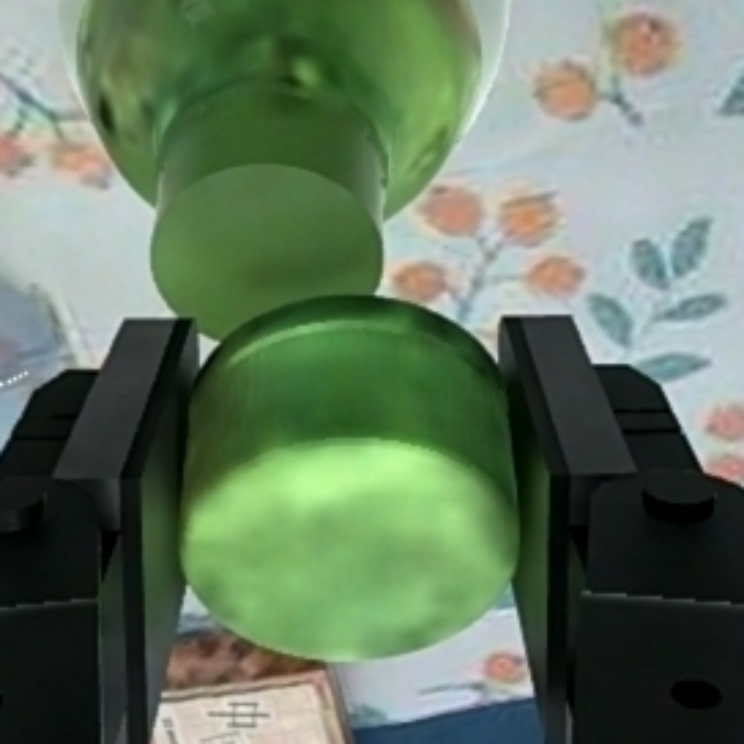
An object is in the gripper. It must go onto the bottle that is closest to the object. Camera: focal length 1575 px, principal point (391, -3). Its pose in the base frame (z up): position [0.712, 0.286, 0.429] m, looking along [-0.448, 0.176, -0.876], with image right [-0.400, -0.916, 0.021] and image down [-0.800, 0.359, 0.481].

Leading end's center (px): (349, 412)
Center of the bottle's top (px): (267, 261)
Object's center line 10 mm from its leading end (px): (350, 496)
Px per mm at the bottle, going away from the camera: 7.4
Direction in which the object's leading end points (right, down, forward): [-0.02, -0.52, 0.85]
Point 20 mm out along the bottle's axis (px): (257, 391)

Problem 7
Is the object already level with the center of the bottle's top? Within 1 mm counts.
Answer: No
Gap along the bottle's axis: 2.28 cm
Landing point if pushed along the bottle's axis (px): (350, 261)

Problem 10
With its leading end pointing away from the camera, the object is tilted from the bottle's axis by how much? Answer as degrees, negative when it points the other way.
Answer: -3

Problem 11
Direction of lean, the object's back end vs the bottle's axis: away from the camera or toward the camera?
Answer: Away

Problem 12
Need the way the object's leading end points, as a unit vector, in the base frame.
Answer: [0.05, -0.02, -1.00]

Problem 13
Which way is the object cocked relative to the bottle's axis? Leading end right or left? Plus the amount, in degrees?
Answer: 0 degrees

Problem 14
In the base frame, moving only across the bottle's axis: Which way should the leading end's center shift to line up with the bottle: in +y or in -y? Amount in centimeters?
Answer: +y, 0.81 cm

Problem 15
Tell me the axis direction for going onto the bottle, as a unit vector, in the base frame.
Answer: [0.00, 0.00, -1.00]
